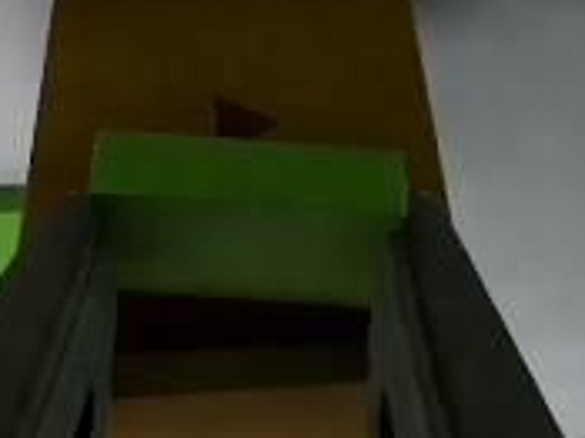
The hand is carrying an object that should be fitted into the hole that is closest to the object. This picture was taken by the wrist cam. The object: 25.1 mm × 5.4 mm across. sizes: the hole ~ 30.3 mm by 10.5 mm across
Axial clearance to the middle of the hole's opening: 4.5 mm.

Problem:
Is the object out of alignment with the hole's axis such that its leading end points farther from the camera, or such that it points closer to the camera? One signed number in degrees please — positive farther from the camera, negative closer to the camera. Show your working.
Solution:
Leading end at [244, 270]
20 mm back along its center line: [248, 194]
If it were straight, that would be at [236, 147]
The difference has a component of 44.4 px closer to the camera
At about 10.26 px/mm, that's 44.4 / 10.26 = 4.3 mm
Its rear end leans asin(4.3 / 20) = 12° that way, so its leading end points farther from the camera
Answer: +12
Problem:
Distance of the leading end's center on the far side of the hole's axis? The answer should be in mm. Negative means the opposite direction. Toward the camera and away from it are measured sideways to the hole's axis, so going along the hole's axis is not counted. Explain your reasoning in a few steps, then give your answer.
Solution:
Leading end at [244, 270], hole at [239, 294]
Gap along the axis ≈ 4.5 mm
Pushed straight in, it lands at [246, 295]
Its miss has a component of 1.8 px closer to the camera
Scale that way ≈ 9.58 px/mm
Offset = 1.8 / 9.58 = 0.2 mm
Answer: -0.2
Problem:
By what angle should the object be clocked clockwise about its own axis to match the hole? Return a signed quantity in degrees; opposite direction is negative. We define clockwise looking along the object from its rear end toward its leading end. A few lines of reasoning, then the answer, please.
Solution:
Across its leading end, its midline runs from [115, 262] to [373, 279]
Matched to the hole, that would run from [113, 276] to [372, 265]
So it's rolled about 6° clockwise
Answer: -6
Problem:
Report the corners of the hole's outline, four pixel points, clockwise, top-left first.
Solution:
[91, 254], [384, 236], [397, 336], [81, 356]
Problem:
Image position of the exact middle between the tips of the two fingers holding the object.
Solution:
[245, 233]
